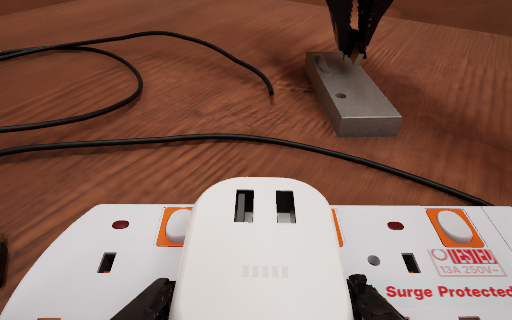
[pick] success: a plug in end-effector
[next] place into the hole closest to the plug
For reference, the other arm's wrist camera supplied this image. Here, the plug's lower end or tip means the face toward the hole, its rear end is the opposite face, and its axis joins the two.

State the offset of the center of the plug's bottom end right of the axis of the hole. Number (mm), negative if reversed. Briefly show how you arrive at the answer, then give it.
Lower end at [349, 51], hole at [321, 64]
Gap along the axis ≈ 13.7 mm
Pushed straight in, it lands at [346, 66]
Its miss has a component of 24.5 px right
Scale that way ≈ 1.17 px/mm
Offset = 24.5 / 1.17 = 20.9 mm
Final answer: 20.9

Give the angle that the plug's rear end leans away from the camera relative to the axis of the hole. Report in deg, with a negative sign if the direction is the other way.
-14
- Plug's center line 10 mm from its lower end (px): [354, 40]
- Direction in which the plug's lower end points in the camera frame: [-0.20, 0.58, 0.79]
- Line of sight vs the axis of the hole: 69°
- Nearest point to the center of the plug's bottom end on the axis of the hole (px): [324, 48]
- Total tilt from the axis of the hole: 19°
